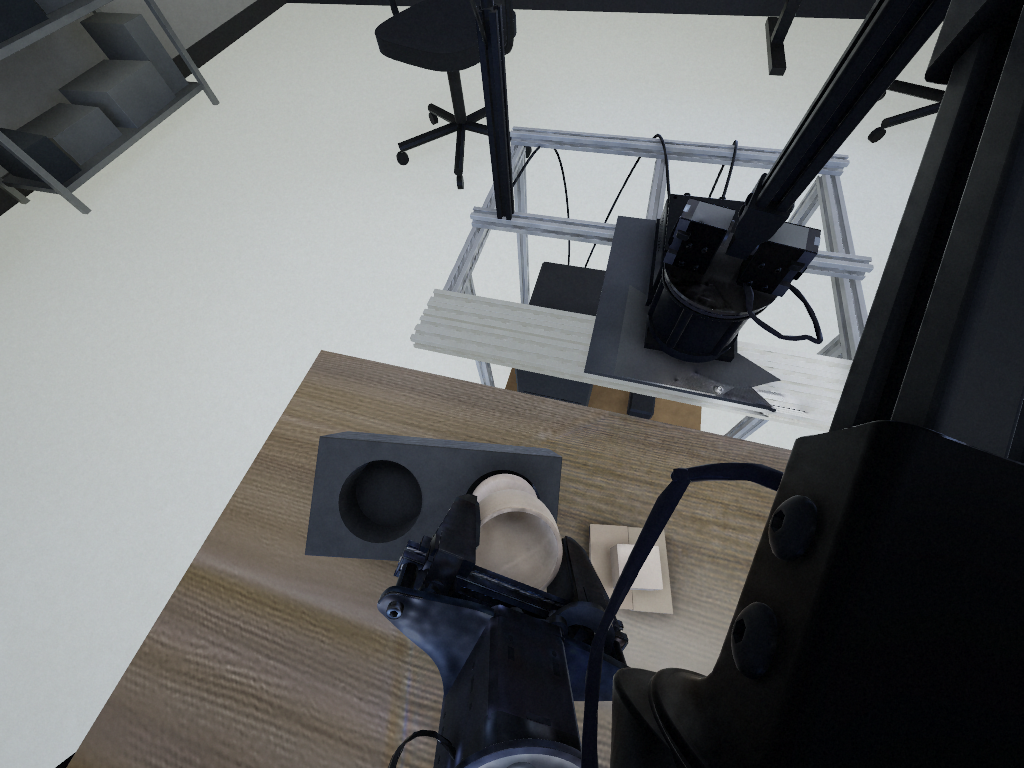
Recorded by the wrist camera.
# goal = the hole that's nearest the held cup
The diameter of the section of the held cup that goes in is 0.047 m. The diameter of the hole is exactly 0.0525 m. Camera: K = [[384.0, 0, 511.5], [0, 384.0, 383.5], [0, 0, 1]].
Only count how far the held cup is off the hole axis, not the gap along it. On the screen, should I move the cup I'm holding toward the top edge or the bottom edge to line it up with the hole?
bottom

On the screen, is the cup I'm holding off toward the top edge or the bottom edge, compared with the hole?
top

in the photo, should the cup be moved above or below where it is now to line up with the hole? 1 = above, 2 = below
2

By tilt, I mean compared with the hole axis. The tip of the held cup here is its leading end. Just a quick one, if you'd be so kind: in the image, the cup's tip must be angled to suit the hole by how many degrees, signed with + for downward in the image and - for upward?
+8°

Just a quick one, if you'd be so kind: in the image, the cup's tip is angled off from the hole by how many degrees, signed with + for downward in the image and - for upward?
-8°
